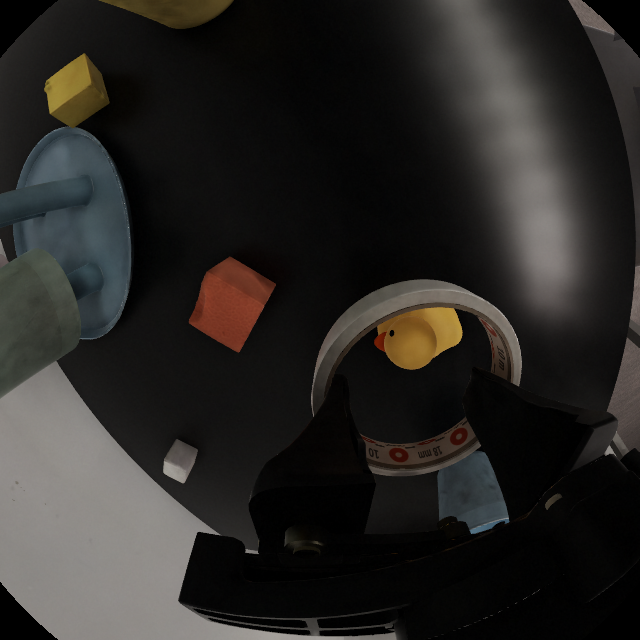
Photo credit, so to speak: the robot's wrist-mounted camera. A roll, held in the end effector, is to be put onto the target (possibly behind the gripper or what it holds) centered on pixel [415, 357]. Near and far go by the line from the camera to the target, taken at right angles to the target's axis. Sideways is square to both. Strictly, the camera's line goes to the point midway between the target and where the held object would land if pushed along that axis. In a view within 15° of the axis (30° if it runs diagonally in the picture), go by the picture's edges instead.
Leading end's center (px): [415, 379]
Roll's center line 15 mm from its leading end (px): [424, 398]
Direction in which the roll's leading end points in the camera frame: [0.06, -0.32, 0.95]
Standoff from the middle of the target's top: 16.9 mm
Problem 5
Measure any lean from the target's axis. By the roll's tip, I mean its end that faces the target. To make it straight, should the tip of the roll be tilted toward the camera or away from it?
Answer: The tip should be tilted 6° toward the camera.
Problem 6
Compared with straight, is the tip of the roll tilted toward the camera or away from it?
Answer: The tip is tilted 6° away from the camera.
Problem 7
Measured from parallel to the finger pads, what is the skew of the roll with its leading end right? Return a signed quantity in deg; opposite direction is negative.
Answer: 4
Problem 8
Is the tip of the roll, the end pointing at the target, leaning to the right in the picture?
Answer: No
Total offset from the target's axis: 3.4 mm
